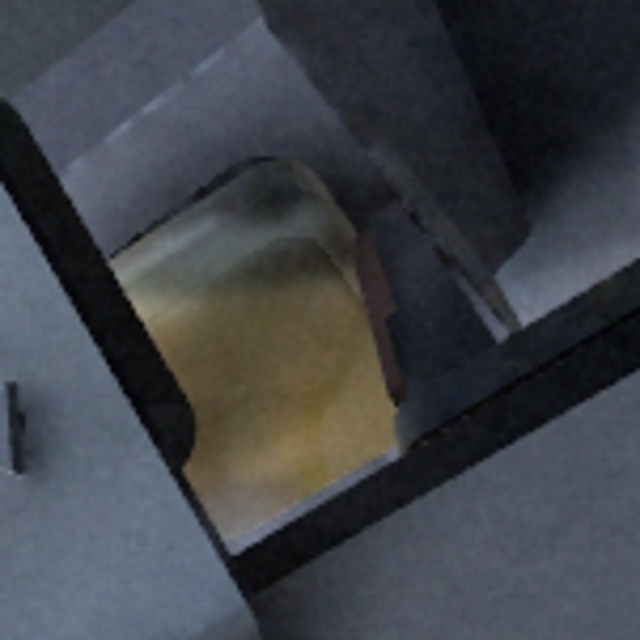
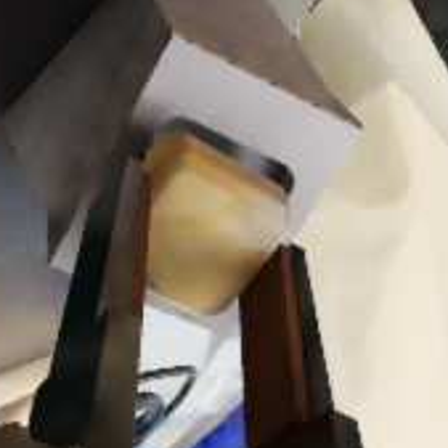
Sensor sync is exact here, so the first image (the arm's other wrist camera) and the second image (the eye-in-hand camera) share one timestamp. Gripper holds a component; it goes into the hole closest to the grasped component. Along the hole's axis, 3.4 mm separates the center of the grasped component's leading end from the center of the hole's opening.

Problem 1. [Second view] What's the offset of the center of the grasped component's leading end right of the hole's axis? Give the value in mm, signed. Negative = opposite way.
-2

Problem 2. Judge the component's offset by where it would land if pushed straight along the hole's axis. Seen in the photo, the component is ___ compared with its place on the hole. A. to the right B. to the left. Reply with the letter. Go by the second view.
B

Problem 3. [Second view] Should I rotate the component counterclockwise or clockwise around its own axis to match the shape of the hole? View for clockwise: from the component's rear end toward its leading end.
counterclockwise

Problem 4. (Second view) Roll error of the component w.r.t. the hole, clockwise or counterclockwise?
clockwise

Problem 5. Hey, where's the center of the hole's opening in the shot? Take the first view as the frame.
(233, 335)

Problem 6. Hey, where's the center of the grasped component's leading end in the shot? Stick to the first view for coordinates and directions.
(242, 332)

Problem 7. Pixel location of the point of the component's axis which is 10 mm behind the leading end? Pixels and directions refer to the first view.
(255, 378)

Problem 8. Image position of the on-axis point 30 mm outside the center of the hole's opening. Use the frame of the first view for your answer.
(280, 493)

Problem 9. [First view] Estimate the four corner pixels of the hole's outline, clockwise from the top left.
(16, 324), (268, 136), (442, 346), (203, 508)

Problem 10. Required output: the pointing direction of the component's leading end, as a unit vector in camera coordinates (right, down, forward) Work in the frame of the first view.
[-0.06, -0.51, 0.86]

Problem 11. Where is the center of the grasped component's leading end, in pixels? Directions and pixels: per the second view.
(190, 216)

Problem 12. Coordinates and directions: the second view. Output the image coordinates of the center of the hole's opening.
(199, 207)

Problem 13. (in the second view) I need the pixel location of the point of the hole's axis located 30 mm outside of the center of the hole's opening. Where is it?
(222, 273)

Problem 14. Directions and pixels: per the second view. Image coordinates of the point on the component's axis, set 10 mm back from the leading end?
(196, 239)

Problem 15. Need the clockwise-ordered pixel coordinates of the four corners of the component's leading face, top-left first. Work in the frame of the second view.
(168, 121), (294, 191), (210, 300), (88, 241)

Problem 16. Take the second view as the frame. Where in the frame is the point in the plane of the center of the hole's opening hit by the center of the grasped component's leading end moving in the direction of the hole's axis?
(188, 210)

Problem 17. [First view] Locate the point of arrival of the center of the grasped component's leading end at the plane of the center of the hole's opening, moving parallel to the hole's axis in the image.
(237, 317)

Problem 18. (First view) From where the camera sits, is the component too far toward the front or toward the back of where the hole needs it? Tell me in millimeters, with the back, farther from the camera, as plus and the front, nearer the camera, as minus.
-2 mm

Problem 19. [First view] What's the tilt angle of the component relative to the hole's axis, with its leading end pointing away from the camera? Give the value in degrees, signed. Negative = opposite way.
+3

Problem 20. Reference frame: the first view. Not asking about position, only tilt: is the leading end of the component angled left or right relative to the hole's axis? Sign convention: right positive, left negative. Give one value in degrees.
+1
